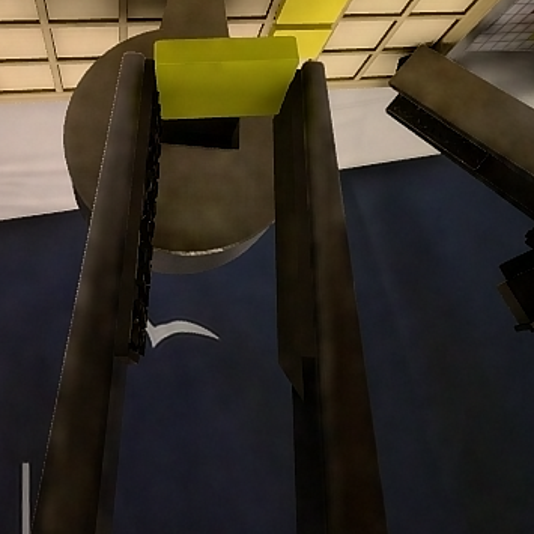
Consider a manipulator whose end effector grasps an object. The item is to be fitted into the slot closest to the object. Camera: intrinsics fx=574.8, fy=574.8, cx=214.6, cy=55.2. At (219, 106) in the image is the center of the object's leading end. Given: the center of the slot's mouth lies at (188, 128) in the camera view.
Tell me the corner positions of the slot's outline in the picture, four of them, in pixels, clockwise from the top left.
(137, 107), (239, 117), (239, 149), (134, 140)

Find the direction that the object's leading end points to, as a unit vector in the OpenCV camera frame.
[-0.05, 0.47, 0.88]

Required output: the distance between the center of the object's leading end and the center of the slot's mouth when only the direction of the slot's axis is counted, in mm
46.6 mm

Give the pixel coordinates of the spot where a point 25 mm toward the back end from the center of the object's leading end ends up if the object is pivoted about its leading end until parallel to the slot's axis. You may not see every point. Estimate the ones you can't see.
(240, 46)

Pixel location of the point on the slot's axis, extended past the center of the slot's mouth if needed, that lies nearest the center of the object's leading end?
(209, 47)

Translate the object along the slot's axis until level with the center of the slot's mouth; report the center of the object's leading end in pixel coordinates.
(195, 176)

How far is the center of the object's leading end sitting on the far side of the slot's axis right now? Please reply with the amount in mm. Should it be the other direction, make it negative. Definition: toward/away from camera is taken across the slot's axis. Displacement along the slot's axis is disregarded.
-13.3

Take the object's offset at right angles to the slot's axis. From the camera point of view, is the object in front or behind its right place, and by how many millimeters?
In front, 13.3 mm

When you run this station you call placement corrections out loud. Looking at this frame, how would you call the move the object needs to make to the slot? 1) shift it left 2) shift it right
1

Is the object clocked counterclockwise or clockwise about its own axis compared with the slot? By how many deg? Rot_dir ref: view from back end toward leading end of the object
counterclockwise, 6.2°

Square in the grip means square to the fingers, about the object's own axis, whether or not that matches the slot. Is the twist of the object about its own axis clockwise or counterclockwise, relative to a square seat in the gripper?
counterclockwise

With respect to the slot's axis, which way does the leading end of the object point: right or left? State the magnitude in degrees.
right, 4.7°

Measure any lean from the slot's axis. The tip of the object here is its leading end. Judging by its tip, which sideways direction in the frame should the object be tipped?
Left
